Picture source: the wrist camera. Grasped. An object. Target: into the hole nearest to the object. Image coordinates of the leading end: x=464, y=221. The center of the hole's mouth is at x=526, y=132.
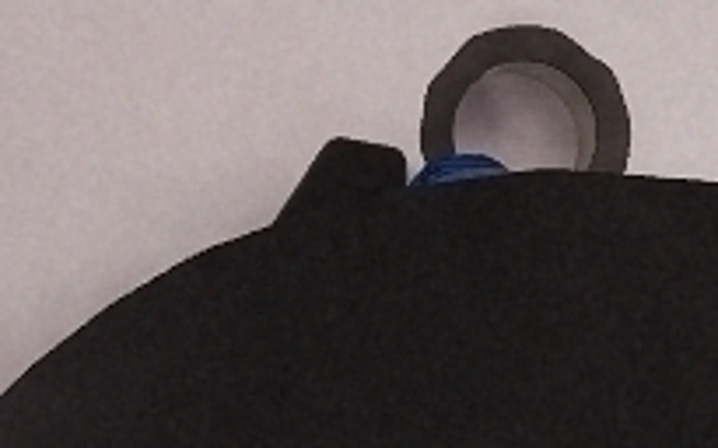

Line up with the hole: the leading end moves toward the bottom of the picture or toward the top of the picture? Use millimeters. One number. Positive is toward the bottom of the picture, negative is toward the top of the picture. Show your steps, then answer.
Leading end at x=464, y=221, hole at x=526, y=132
Gap along the axis ≈ 1.5 mm
Pushed straight in, it lands at x=461, y=222
Its miss has a component of 90.4 px toward the bottom of the picture
Scale that way ≈ 16.75 px/mm
Offset = 90.4 / 16.75 = 5.4 mm
So: -5.4
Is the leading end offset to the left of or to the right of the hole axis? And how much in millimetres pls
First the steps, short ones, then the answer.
Leading end at x=464, y=221, hole at x=526, y=132
Gap along the axis ≈ 1.5 mm
Pushed straight in, it lands at x=461, y=222
Its miss has a component of 64.5 px left
Scale that way ≈ 16.62 px/mm
Offset = 64.5 / 16.62 = 3.9 mm
So: Left, 3.9 mm
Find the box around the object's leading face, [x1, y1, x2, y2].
[394, 152, 533, 290]
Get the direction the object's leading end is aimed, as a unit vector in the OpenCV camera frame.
[-0.07, -0.06, 1.00]
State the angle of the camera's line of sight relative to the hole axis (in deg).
8°
